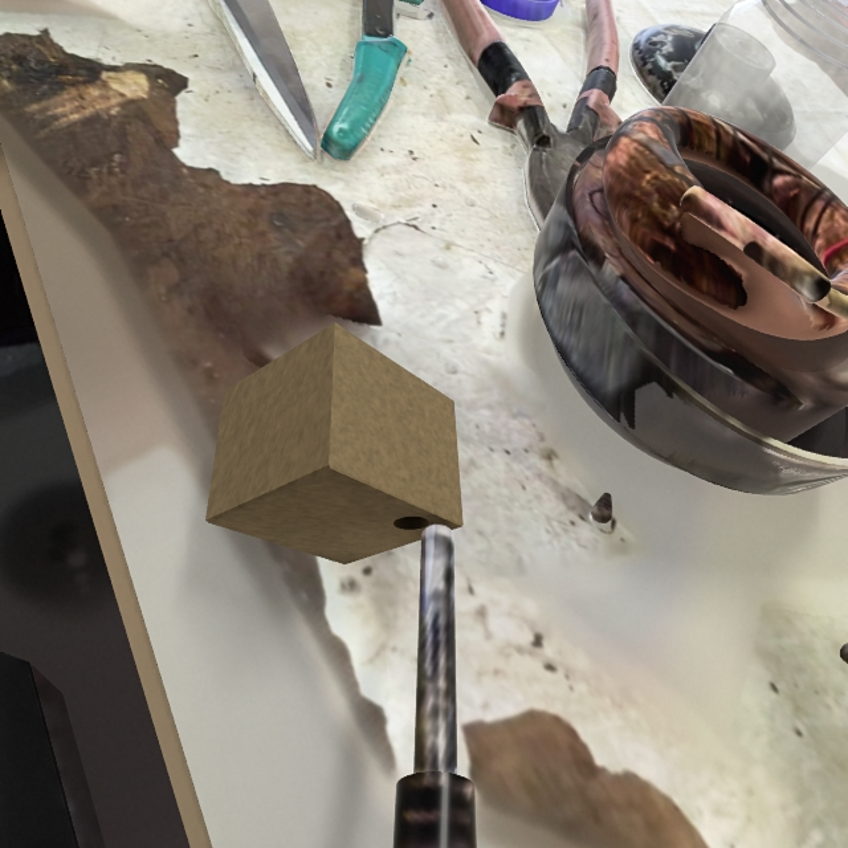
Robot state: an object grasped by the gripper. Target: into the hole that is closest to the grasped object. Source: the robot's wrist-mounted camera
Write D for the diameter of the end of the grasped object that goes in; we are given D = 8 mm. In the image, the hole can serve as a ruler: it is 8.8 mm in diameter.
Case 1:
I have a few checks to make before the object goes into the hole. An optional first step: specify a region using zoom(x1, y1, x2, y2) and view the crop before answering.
zoom(330, 470, 530, 670)
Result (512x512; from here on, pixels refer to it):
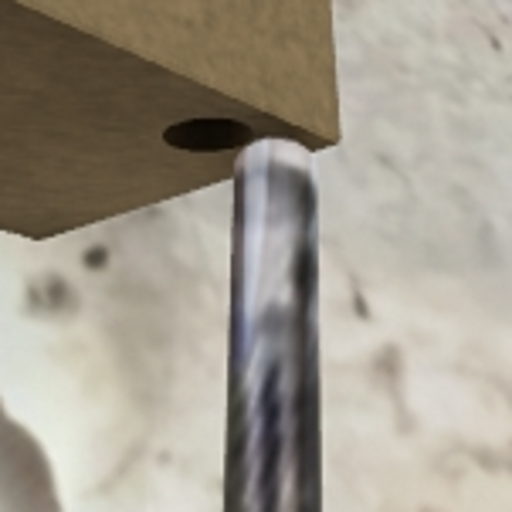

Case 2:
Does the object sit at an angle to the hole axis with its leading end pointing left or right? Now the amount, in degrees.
Right, 3 degrees

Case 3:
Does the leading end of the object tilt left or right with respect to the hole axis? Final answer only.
Right

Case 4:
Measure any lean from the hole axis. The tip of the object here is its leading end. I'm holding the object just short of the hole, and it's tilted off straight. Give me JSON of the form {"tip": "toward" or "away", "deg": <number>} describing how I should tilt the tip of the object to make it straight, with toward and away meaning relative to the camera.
{"tip": "toward", "deg": 18}

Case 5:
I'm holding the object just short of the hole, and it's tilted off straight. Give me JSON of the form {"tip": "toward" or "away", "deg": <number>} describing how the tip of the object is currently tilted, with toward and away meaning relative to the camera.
{"tip": "away", "deg": 18}

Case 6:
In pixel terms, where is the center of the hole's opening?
(208, 135)

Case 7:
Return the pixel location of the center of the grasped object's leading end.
(275, 158)

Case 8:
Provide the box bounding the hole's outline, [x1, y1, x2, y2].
[162, 117, 254, 152]

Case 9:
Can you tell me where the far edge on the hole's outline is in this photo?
(209, 151)

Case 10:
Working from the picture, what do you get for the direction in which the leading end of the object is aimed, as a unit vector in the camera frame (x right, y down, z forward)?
[0.02, -0.66, 0.75]

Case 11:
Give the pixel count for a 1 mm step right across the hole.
10.4

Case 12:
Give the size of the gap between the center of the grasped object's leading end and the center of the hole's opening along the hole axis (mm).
2.1 mm

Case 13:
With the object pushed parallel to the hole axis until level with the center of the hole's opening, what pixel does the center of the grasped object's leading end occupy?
(274, 138)

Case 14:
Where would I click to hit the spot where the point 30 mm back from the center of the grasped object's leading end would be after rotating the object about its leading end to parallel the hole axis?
(292, 487)

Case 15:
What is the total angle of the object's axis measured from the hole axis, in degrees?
19 degrees
